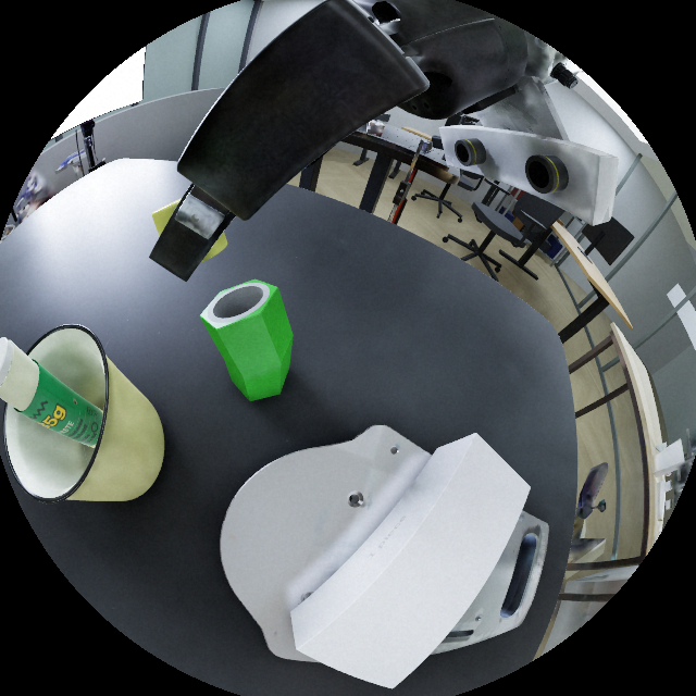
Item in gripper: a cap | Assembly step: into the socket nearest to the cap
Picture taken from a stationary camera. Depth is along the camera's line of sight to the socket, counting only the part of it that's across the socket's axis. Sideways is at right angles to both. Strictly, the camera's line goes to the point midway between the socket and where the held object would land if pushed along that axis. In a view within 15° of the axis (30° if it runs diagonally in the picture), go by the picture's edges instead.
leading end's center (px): (199, 254)
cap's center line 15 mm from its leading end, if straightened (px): (189, 227)
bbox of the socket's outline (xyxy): [212, 286, 263, 318]
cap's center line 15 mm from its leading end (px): (189, 227)
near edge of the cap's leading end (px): (201, 263)
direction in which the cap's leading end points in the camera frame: [0.08, 0.70, 0.71]
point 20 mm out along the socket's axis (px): (225, 270)
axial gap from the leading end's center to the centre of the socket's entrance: 34 mm

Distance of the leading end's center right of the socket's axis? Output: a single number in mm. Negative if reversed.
-10

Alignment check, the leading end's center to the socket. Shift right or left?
right
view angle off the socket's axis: 63 degrees
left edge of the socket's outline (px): (213, 312)

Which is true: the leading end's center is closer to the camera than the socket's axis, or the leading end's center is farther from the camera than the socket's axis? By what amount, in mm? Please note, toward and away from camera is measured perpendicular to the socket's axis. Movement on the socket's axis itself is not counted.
2 mm closer
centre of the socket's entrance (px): (237, 300)
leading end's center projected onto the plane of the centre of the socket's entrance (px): (223, 309)
